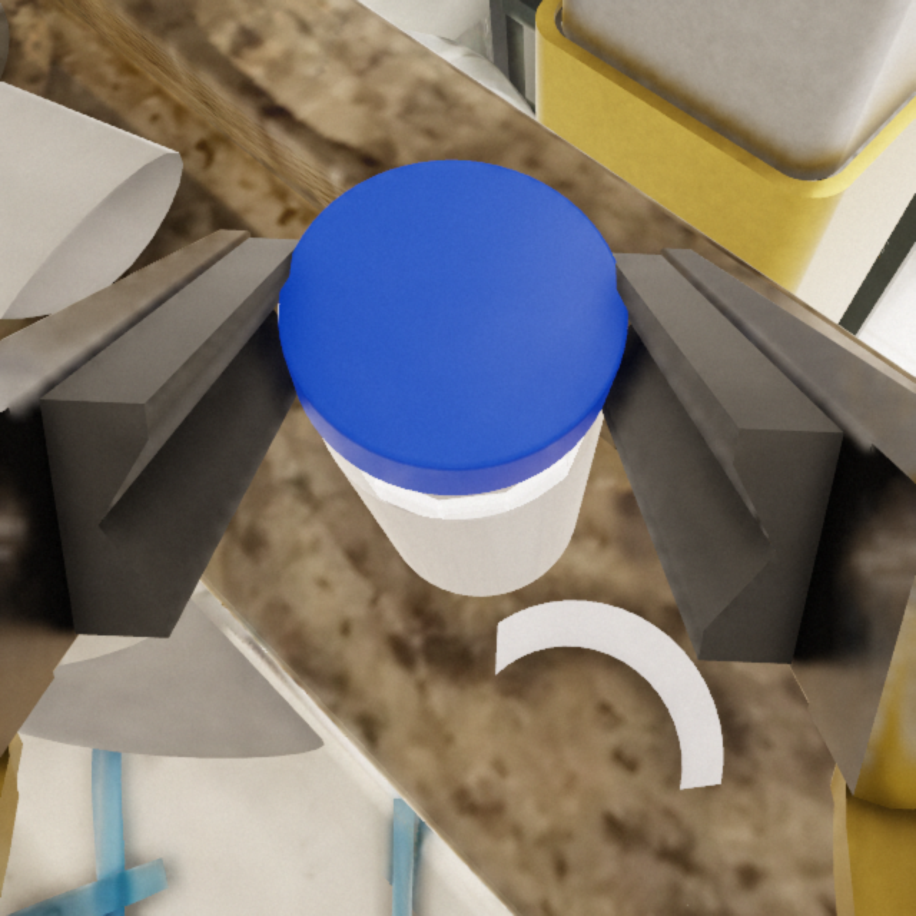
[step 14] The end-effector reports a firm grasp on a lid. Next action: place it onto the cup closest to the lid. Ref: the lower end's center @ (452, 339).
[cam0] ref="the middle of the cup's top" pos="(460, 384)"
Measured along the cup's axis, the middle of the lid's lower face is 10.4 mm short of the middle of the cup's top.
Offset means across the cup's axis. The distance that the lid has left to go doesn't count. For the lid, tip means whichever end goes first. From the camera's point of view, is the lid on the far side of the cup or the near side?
The far side

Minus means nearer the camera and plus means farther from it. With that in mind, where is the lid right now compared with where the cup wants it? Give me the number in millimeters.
+1.7 mm

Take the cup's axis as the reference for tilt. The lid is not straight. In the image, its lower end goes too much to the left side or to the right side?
left

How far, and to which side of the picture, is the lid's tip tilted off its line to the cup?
5° to the left

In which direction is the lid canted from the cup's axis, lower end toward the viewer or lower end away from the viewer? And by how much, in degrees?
4° away

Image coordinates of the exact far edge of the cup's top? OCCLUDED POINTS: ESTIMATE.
(441, 274)

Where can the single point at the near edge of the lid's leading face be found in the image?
(478, 494)

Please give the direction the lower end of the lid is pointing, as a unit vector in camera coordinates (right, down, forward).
[-0.02, 0.34, 0.94]

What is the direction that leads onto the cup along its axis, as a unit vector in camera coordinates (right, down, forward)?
[0.08, 0.38, 0.92]

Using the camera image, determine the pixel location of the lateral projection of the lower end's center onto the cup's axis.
(454, 350)

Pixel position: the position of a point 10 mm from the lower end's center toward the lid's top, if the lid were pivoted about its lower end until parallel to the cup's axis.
(445, 301)

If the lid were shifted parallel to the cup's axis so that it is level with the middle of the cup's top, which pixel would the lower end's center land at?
(458, 374)
